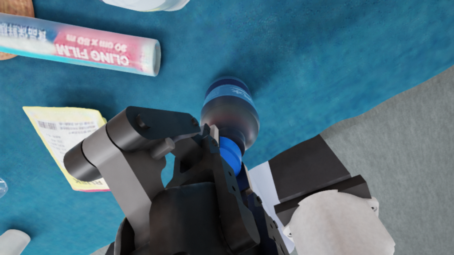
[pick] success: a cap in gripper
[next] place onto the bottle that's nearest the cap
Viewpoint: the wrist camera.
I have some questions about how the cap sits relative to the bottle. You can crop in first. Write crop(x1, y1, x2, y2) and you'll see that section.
crop(160, 90, 260, 190)
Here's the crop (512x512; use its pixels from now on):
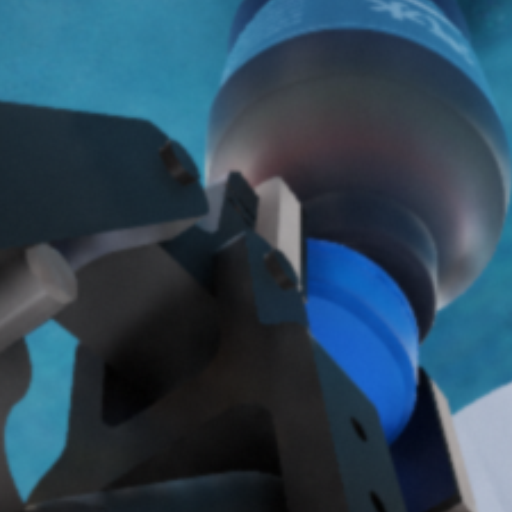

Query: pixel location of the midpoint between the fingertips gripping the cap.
(310, 336)

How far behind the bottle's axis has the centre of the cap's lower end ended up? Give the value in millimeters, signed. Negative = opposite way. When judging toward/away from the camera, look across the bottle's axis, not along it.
1.9

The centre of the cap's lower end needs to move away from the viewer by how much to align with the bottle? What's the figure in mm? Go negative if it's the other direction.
-1.9

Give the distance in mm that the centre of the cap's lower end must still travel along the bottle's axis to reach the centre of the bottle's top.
3.7 mm

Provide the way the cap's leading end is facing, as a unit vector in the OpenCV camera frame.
[0.05, -0.40, 0.91]

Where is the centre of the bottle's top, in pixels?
(351, 311)

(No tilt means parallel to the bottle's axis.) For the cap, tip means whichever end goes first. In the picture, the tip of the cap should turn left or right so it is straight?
left

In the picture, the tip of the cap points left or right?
right

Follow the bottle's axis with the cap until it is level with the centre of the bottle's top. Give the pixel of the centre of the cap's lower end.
(313, 319)

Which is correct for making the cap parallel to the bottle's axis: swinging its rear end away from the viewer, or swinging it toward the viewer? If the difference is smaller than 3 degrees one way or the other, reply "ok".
away

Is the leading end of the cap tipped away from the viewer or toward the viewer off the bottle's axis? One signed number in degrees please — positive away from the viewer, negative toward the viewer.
5
